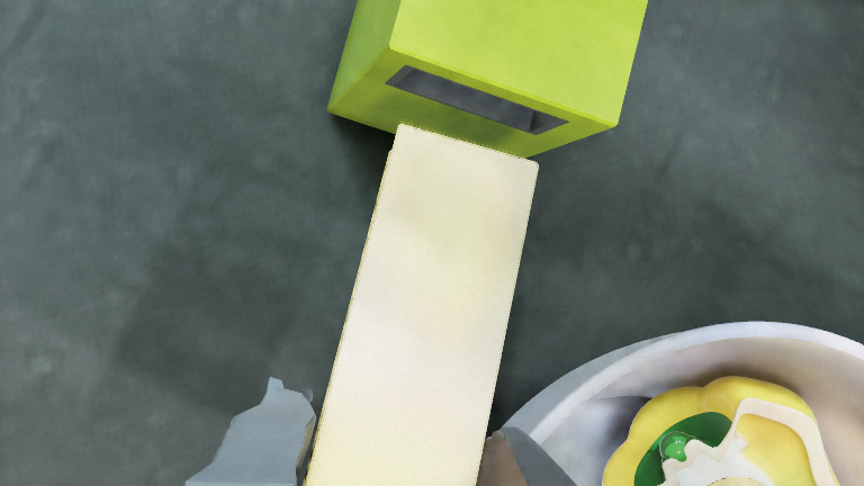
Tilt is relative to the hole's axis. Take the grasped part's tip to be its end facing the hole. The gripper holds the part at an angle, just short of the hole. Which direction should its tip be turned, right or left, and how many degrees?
Right, 2 degrees

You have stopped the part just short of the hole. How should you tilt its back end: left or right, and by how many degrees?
Left, 2°

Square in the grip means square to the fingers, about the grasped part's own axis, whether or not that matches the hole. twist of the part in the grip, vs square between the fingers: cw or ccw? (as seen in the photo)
ccw

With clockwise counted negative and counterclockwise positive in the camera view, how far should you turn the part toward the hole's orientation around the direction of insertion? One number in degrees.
-9°

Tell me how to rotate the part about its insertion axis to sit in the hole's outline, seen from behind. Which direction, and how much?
Clockwise, 9 degrees

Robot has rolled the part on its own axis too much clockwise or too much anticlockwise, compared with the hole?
anticlockwise

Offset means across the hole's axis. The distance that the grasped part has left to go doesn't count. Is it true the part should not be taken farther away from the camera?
No

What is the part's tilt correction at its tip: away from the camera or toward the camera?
The tip needs 13° toward the camera.

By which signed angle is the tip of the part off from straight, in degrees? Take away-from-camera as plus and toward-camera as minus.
+13°

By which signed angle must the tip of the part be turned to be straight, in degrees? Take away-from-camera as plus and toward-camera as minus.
-13°
